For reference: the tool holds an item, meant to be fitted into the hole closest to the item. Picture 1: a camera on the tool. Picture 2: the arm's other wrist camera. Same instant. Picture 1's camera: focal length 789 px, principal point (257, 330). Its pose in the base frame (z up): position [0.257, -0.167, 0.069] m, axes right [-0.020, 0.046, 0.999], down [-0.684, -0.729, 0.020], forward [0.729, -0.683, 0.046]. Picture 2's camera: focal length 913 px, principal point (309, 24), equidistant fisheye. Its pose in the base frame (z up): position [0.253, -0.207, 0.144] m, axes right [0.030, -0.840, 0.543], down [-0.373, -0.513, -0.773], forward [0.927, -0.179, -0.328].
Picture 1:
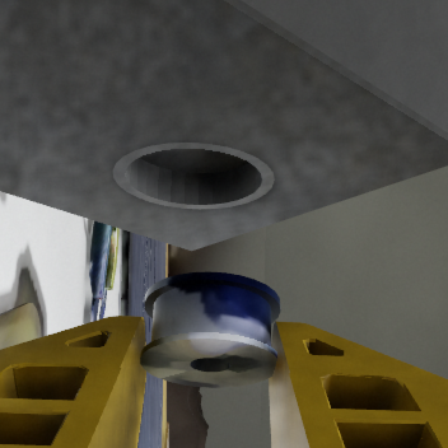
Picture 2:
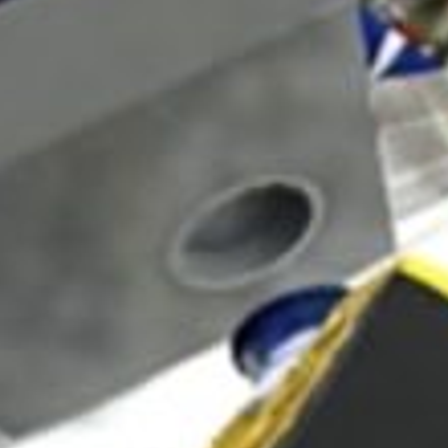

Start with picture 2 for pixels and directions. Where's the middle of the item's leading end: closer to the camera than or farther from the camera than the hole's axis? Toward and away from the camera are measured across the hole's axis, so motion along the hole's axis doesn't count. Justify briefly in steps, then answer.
Picture 2: leading end at (302, 333), hole at (247, 235)
Picture 1: leading end at (212, 302), hole at (194, 179)
Let g be the gap along the axis, d the offset away from picture 2's camera, and s the offset to the right in picture 2
s ≈ 0.0 mm
In picture 2 it looks 16.4 mm out along the axis: 0.84 g + 0.54 d = 16.4
In picture 1 it looks 3.6 mm across the axis (right is positive): -0.6 d + 0.8 s = 3.6
Solving: g = 23.4 mm, d = -6.0 mm
Answer: Closer
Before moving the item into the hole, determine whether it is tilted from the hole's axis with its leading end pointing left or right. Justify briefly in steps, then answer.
Leading end at (302, 333)
10 mm back along its center line: (324, 389)
If it were straight, that would be at (334, 388)
The difference has a component of 8.7 px left
At about 7.2 px/mm, that's 8.7 / 7.2 = 1.2 mm
Its rear end leans asin(1.2 / 10) = 7° that way, so its leading end points right
Answer: Right
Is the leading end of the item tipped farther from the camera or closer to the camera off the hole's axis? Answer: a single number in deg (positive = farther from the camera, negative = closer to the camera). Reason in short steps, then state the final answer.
If it were straight, the item would be seen about 64° from end-on
It's seen about 57° from end-on
Its rear end leans 64 - 57 = 7° closer to the camera, so its leading end points farther from the camera
Answer: +7
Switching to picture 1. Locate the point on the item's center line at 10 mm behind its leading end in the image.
(210, 360)
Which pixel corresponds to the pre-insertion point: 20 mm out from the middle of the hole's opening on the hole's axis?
(190, 289)
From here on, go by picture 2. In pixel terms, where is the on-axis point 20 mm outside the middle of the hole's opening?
(301, 330)
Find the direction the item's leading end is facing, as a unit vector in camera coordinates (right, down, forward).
[-0.31, -0.56, 0.77]
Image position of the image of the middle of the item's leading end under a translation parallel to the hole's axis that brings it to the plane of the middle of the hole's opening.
(237, 217)
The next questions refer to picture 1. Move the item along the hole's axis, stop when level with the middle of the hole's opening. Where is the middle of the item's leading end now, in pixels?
(215, 168)
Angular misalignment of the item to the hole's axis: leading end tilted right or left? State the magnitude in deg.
Right, 1°
